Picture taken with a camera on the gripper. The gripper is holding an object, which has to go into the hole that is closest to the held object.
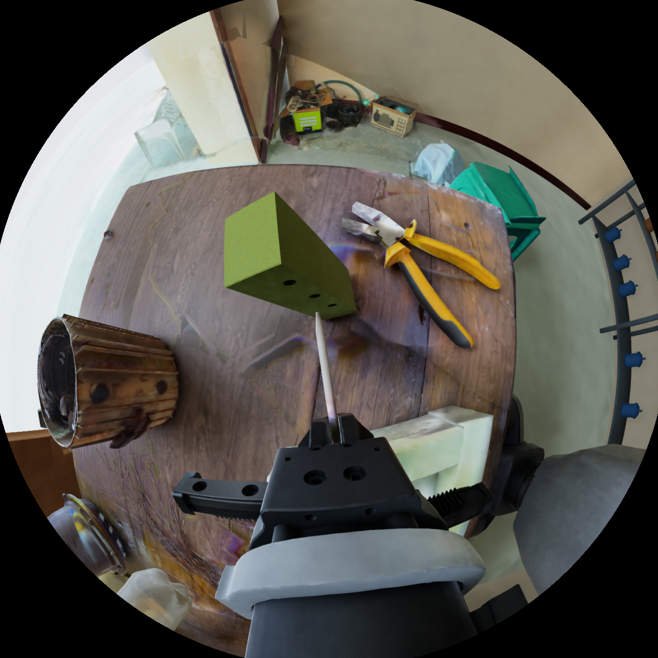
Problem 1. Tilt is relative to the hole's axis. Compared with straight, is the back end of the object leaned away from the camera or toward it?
Toward the camera
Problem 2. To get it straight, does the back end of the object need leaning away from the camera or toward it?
Away from the camera
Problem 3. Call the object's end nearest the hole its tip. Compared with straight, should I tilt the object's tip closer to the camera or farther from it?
Closer to the camera.
